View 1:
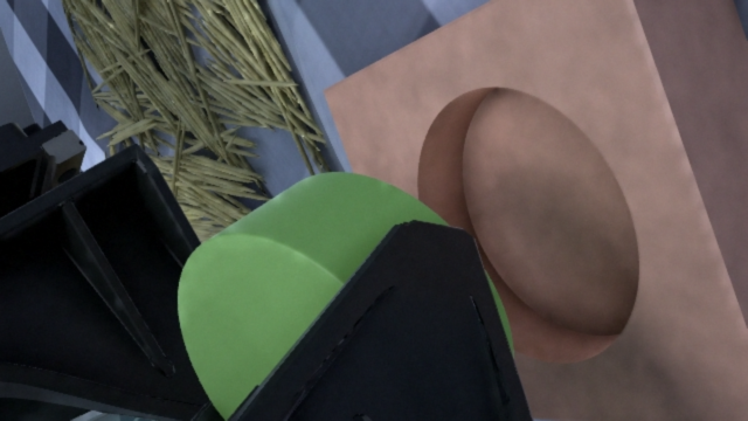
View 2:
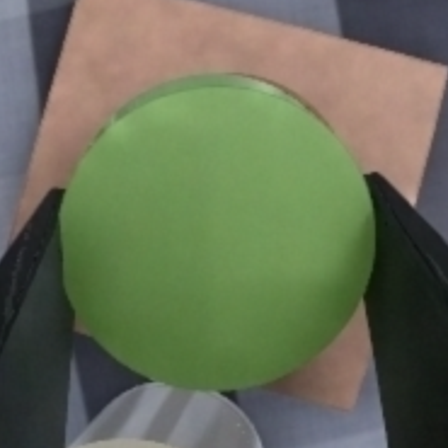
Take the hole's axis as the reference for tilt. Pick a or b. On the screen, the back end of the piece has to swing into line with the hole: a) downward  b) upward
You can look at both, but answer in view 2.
b

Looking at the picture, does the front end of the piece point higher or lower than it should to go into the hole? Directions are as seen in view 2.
higher

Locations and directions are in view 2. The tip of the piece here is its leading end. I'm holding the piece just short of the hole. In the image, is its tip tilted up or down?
Up

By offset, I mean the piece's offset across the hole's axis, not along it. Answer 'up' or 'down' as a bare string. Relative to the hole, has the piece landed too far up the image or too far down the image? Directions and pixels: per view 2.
down

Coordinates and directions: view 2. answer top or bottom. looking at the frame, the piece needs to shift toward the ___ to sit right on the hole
top

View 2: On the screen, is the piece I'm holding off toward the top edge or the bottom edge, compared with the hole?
bottom

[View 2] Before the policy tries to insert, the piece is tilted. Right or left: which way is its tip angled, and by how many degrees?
Left, 7 degrees

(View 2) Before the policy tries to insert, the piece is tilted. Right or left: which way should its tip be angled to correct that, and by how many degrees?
Right, 7 degrees
